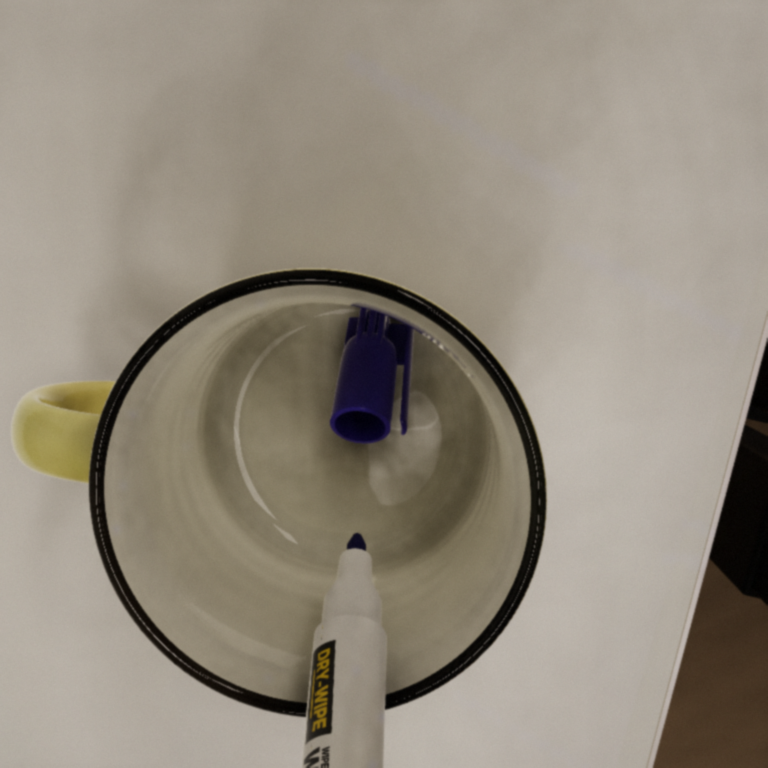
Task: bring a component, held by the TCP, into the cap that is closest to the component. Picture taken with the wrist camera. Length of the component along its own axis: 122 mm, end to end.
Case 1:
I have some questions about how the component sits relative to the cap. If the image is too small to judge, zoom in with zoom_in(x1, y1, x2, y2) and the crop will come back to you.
zoom_in(200, 400, 500, 700)
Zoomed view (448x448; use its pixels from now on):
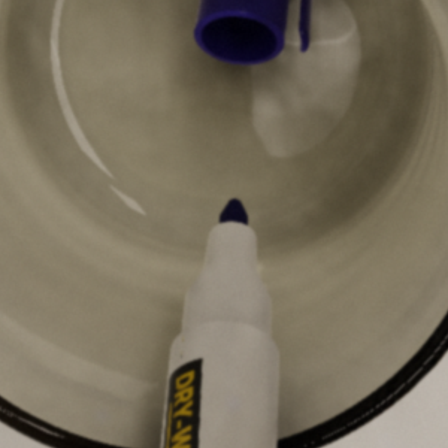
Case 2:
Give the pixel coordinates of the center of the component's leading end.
(234, 200)
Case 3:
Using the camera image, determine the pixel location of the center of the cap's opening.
(239, 39)
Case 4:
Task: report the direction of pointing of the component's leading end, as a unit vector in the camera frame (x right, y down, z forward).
[0.02, -0.61, 0.79]
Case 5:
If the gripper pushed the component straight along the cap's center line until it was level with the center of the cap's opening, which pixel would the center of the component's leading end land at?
(257, 30)
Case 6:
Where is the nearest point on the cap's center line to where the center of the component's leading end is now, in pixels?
(215, 208)
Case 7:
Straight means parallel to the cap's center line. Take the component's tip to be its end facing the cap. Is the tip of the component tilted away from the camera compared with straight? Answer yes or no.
yes
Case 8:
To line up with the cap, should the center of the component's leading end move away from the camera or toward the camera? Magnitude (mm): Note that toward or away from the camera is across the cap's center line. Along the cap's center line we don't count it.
Away, 3.4 mm
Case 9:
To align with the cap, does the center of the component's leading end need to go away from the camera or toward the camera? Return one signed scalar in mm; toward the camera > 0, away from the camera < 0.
-3.4
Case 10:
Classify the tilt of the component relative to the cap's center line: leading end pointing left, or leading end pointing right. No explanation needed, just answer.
Left
